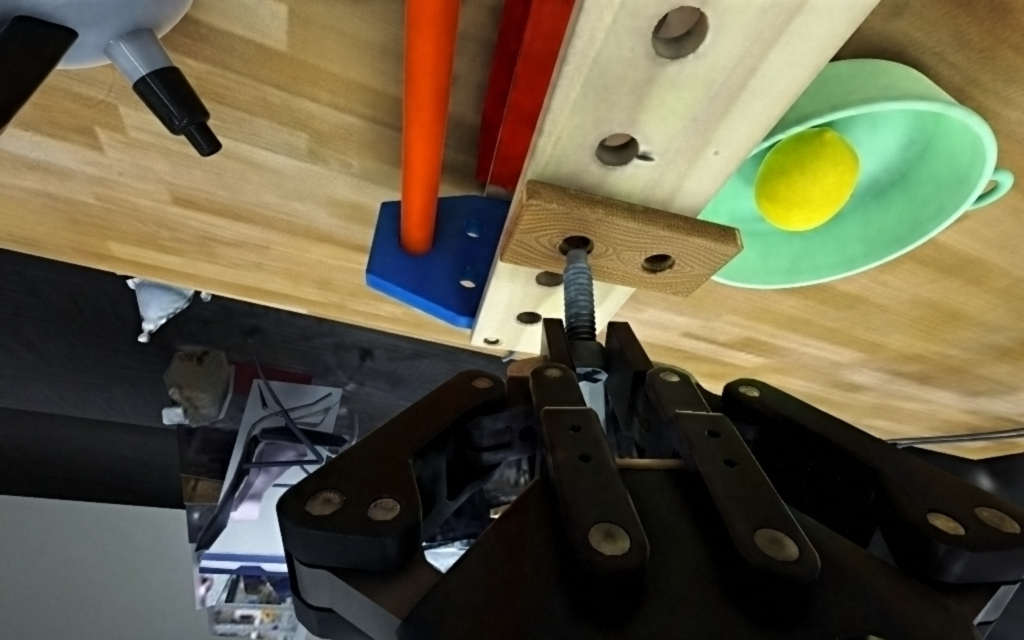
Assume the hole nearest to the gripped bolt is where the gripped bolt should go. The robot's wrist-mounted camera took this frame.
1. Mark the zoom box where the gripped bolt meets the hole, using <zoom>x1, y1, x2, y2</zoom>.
<zoom>520, 190, 660, 330</zoom>
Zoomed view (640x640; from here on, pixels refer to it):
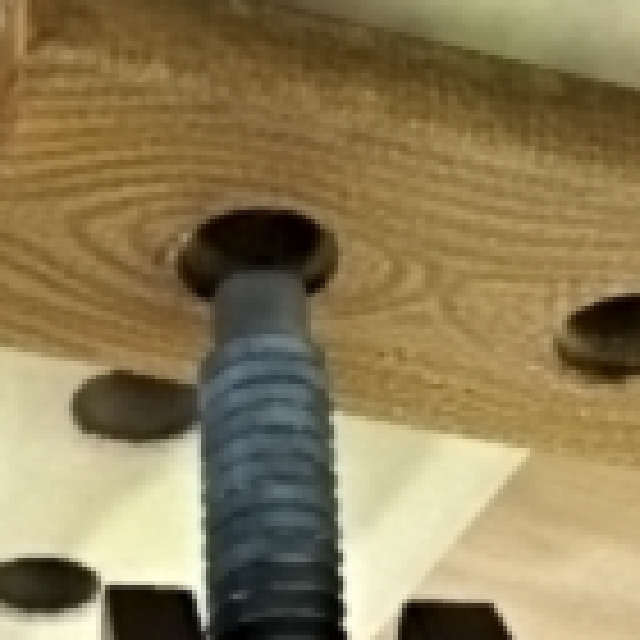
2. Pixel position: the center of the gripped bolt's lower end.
[259, 295]
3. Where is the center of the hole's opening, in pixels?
[257, 260]
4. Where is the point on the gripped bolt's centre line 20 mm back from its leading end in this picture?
[269, 492]
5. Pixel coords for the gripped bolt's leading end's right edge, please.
[308, 292]
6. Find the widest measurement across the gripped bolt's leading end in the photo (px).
97
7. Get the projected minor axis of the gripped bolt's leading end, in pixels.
57
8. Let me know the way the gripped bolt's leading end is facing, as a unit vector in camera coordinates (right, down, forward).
[0.02, -0.88, 0.48]
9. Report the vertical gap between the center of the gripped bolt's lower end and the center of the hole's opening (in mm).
2.0
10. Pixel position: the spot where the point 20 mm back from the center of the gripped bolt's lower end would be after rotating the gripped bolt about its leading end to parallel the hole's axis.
[265, 491]
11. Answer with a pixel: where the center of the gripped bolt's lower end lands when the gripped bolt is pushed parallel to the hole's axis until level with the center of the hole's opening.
[258, 276]
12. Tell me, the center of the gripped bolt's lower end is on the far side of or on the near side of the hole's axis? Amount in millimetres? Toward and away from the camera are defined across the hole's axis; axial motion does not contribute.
2.3 mm to the far side
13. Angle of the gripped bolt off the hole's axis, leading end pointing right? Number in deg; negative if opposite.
-1
